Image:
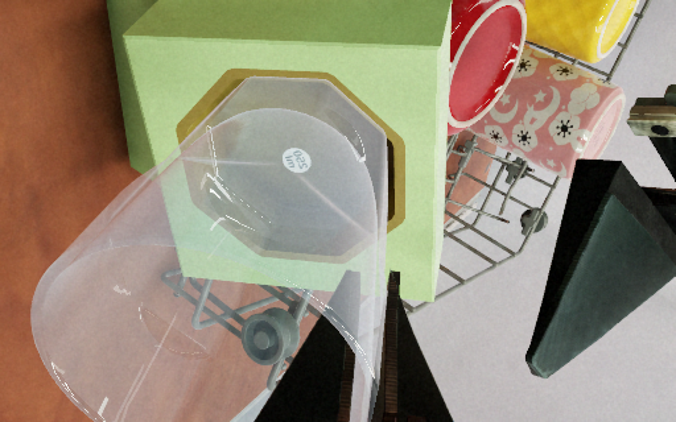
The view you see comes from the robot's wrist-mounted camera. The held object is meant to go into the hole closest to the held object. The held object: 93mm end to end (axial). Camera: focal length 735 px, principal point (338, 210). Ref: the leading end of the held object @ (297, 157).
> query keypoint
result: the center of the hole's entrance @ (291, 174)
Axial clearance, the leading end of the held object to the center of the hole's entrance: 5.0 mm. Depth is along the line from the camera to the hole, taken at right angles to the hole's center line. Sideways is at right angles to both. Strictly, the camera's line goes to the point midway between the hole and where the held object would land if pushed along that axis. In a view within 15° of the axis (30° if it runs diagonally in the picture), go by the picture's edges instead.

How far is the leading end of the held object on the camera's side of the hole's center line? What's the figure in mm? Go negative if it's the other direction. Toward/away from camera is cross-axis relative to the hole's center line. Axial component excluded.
+12

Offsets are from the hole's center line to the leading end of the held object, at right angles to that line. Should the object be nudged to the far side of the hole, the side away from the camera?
Yes

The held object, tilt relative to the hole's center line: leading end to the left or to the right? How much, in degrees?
0 degrees

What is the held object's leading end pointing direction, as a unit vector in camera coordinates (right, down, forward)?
[0.20, -0.60, 0.77]

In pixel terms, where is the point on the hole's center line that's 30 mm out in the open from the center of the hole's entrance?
(266, 228)

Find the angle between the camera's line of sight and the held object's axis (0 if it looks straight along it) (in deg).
37

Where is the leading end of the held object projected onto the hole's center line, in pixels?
(287, 182)

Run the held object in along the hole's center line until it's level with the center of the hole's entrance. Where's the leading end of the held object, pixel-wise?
(301, 149)
